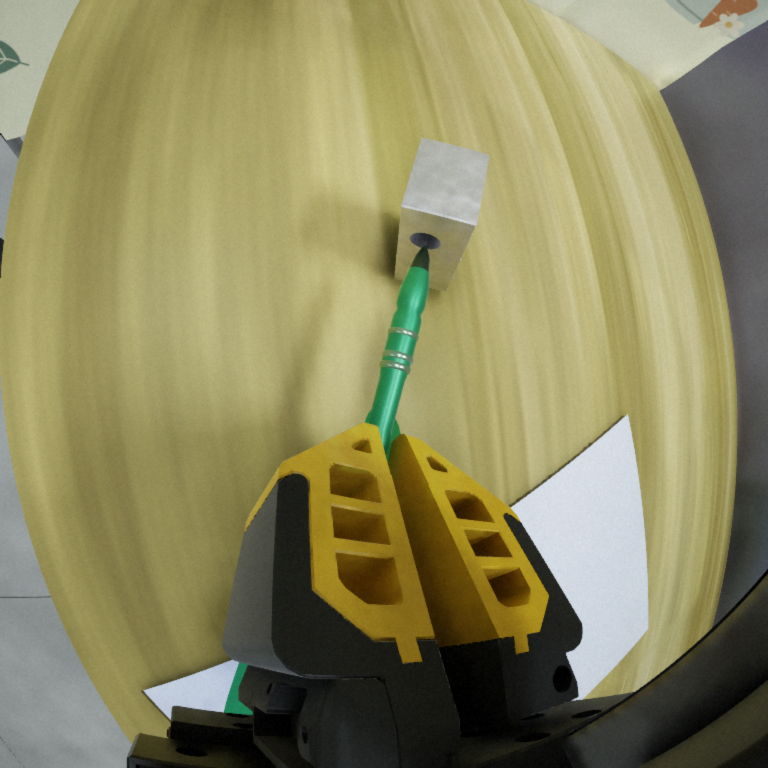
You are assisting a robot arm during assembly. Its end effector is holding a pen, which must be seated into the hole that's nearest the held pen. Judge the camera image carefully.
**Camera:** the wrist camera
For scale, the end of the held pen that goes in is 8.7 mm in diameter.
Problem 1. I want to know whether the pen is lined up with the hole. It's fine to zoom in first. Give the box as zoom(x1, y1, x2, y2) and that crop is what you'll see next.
zoom(370, 210, 510, 350)
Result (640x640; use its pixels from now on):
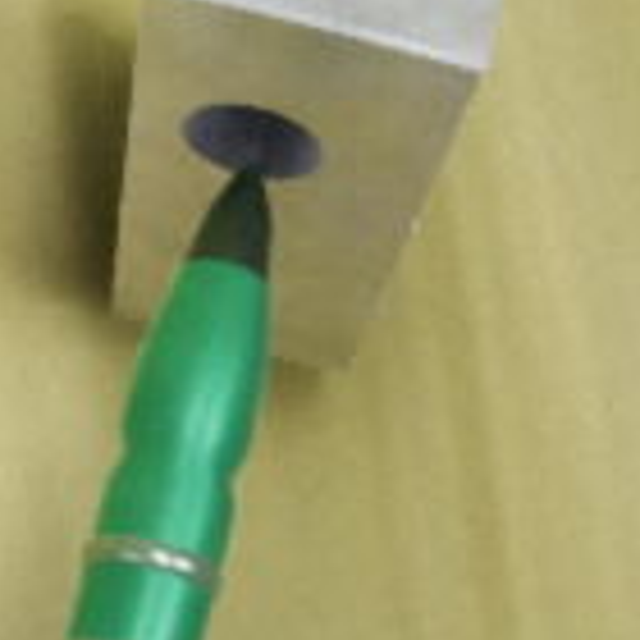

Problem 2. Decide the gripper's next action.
Shift the pen 4 mm away from the camera. Then slide it straight in.
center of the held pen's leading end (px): [251, 171]
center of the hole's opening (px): [252, 143]
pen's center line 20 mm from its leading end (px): [186, 429]
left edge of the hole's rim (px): [181, 125]
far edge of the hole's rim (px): [244, 176]
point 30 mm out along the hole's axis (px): [155, 524]
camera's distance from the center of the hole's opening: 13.2 cm
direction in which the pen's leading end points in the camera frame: [0.24, -0.96, 0.14]
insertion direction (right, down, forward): [0.25, -0.96, 0.13]
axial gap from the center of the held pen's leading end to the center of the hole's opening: 4 mm
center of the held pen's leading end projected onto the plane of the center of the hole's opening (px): [264, 119]
